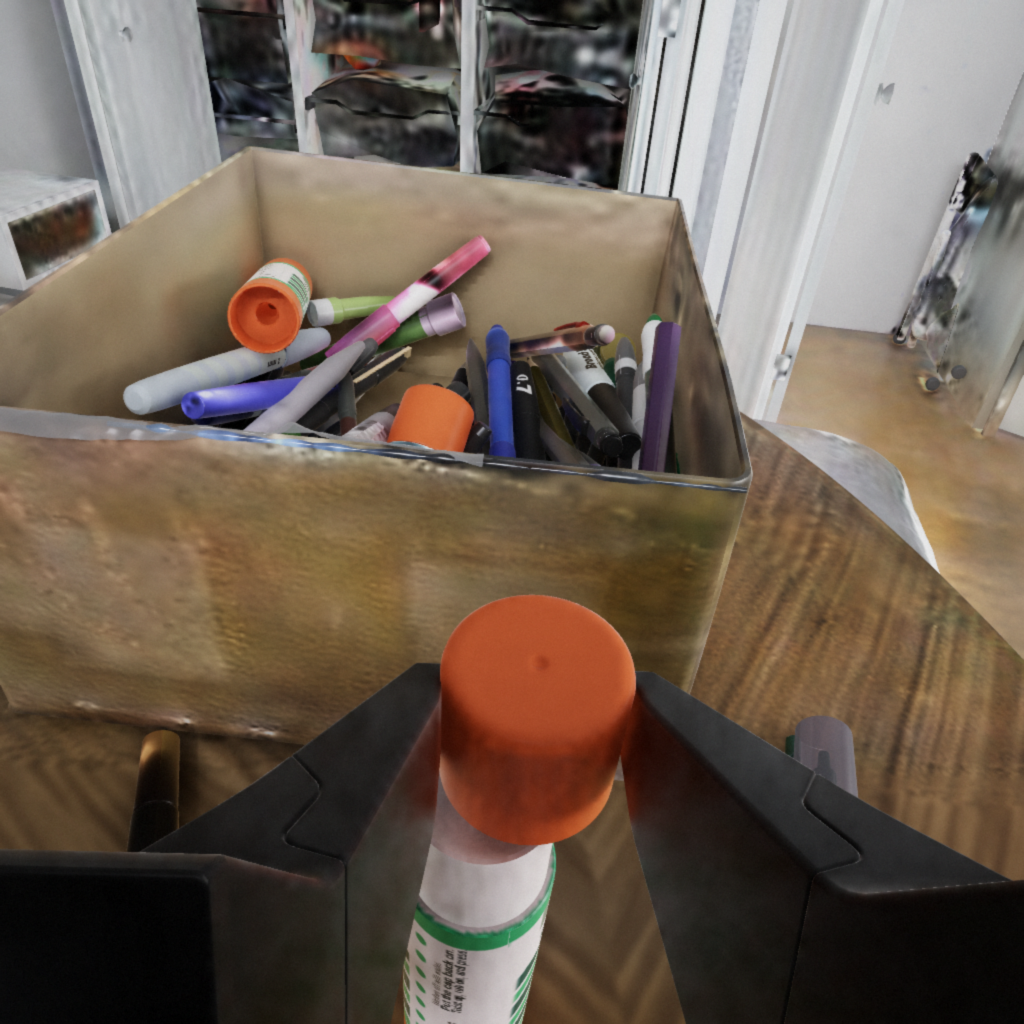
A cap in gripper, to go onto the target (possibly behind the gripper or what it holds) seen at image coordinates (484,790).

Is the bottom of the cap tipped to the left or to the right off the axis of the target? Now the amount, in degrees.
1° right

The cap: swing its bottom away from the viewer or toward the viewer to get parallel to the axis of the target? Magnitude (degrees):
2° toward

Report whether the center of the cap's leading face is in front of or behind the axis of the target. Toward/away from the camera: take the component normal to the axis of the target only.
behind

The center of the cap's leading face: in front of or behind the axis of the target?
behind
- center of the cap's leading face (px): [526, 761]
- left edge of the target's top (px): [409, 780]
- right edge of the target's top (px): [561, 800]
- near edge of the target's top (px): [474, 864]
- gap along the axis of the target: 5.6 mm
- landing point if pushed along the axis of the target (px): [523, 782]
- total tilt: 2°
